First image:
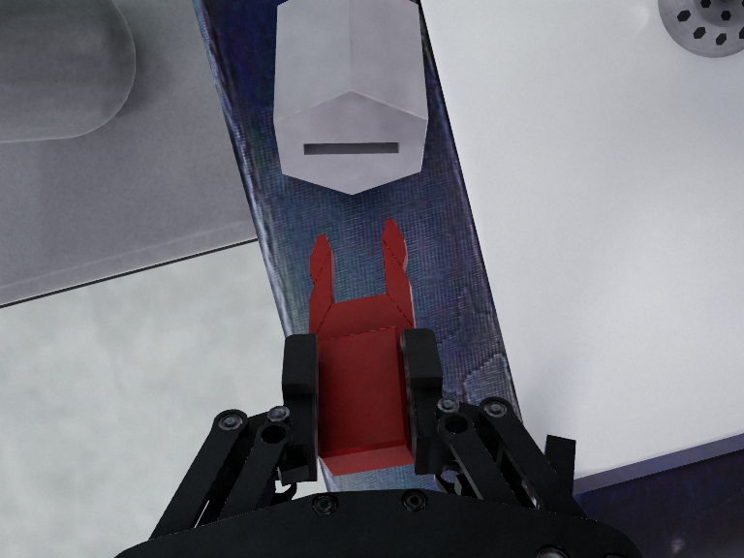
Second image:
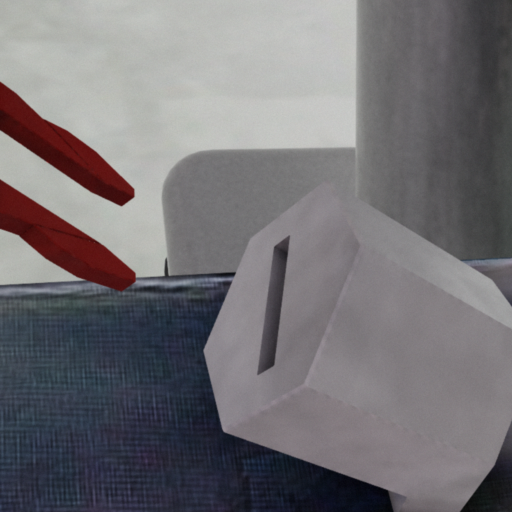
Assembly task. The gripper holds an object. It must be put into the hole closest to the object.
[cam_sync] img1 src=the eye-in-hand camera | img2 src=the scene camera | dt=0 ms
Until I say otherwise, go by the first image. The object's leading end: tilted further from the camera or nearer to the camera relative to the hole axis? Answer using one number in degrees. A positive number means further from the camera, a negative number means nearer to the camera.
14.1
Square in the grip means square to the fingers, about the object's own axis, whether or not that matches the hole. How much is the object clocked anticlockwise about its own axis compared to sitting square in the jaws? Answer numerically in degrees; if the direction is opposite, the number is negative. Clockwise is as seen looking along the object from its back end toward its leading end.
14.5
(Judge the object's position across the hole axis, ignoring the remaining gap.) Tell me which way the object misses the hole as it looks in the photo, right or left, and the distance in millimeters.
Right, 1 millimeter
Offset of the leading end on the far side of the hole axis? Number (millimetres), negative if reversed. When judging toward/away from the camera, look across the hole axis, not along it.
0
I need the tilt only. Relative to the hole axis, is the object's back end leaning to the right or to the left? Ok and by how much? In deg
0.9° right
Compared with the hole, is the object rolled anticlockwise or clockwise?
Anticlockwise
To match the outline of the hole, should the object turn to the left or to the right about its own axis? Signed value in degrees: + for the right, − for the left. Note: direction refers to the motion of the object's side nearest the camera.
14.6
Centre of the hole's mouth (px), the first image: (351, 148)
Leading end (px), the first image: (356, 230)
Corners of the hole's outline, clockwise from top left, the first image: (302, 143), (399, 142), (398, 153), (304, 154)
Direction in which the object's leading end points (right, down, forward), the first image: [-0.05, -0.76, 0.65]
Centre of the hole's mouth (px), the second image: (274, 303)
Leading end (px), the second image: (128, 238)
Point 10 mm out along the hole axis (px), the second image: (231, 282)
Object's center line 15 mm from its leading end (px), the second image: (56, 191)
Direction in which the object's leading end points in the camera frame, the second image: [0.52, 0.40, 0.76]
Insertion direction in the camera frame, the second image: [0.71, 0.34, 0.61]
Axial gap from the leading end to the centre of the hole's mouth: 31 mm
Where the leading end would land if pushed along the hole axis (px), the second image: (273, 307)
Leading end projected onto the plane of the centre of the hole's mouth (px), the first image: (354, 148)
